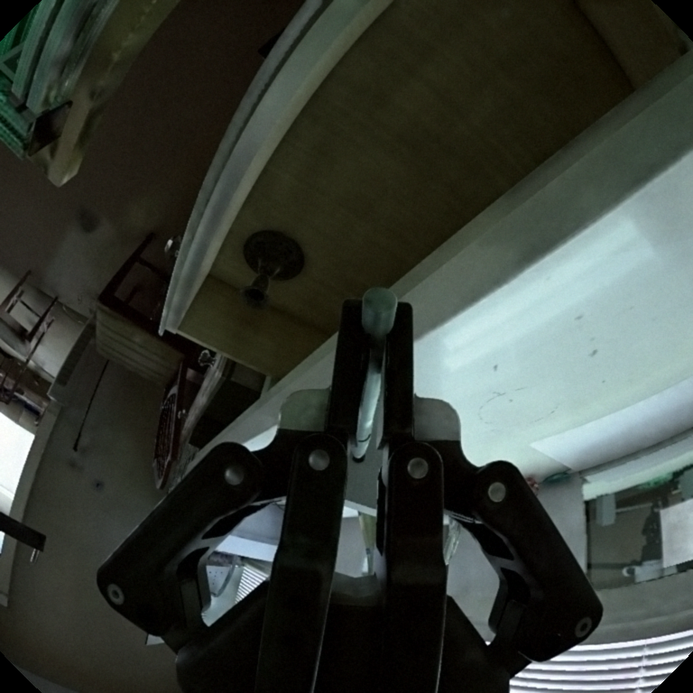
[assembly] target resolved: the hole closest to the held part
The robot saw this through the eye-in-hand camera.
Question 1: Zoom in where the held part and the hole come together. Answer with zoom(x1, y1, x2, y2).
zoom(300, 420, 400, 520)
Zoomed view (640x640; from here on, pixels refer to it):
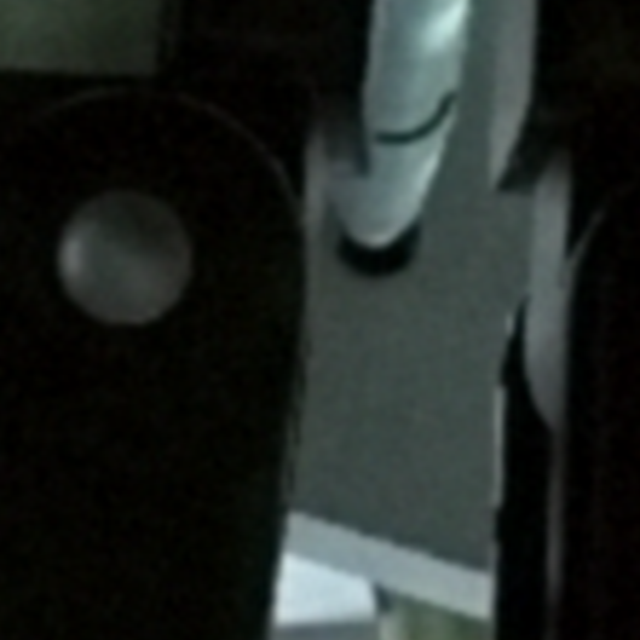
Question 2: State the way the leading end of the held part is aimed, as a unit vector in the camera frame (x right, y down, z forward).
[0.00, 0.53, 0.85]
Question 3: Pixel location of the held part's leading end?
(373, 218)
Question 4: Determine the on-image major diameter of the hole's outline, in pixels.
91 px
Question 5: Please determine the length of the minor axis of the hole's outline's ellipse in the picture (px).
85 px
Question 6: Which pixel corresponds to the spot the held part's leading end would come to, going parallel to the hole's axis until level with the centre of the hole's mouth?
(366, 257)
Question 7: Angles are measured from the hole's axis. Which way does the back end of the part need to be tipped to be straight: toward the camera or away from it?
The back end needs to be tipped away from the camera.
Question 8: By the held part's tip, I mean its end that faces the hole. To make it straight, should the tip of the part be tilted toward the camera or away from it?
The tip should be tilted 4.2° toward the camera.
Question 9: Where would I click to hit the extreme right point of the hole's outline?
(420, 241)
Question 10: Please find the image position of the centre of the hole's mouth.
(375, 234)
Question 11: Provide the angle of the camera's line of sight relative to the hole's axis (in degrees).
16.7°
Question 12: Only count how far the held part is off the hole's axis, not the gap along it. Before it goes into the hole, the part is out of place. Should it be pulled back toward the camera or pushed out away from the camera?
Pushed out
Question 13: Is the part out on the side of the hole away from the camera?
No
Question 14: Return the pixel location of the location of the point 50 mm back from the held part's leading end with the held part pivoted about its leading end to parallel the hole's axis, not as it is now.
(401, 47)
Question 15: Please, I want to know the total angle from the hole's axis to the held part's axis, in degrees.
4.2°
